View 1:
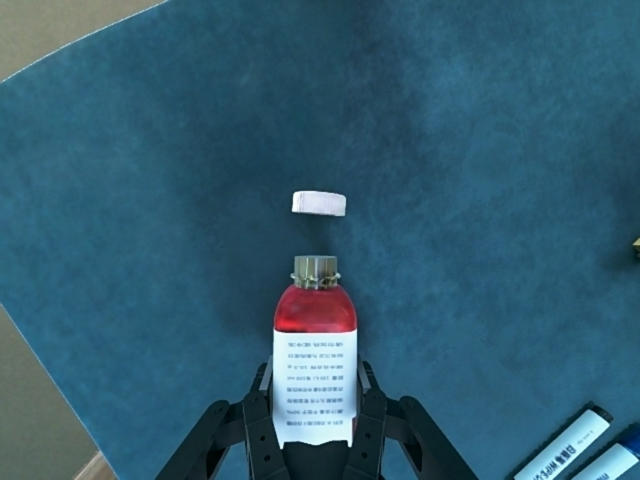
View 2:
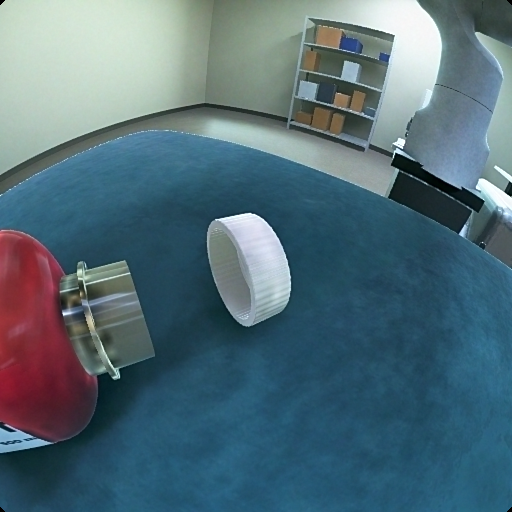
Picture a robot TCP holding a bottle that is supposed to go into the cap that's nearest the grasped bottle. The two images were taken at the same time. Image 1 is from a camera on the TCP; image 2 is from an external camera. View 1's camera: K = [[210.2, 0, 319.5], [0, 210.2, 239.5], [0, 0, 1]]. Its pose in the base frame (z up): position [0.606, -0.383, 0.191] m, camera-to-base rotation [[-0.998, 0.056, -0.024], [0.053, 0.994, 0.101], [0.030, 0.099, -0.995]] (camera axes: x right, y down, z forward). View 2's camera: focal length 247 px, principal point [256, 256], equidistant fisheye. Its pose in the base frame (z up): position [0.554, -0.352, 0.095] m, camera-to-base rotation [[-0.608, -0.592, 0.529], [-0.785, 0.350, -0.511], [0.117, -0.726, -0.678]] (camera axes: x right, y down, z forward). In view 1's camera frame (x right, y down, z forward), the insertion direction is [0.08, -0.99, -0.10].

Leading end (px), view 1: [315, 256]
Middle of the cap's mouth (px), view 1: [318, 213]
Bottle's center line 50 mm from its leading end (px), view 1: [315, 320]
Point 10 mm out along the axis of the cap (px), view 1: [317, 226]
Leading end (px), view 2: [137, 308]
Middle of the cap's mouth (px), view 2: [227, 274]
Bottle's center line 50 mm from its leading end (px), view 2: [7, 345]
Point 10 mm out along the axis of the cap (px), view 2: [201, 283]
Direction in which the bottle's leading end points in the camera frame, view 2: [0.80, -0.23, 0.55]
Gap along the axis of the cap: 33.6 mm
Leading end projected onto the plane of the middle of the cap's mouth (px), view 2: [227, 279]
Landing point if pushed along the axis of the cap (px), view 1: [319, 213]
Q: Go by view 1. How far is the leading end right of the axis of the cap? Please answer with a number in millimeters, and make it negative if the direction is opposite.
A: 0.4
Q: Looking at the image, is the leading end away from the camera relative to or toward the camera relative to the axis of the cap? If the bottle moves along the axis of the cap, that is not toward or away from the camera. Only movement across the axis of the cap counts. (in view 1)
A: Away
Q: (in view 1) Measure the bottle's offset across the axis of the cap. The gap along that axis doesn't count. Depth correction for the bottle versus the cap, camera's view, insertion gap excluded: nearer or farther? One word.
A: nearer
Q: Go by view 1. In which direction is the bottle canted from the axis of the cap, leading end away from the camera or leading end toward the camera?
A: Away
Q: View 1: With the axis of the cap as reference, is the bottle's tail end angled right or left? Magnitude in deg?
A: Right, 4°
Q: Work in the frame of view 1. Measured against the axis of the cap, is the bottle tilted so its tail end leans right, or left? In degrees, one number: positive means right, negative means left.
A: 4
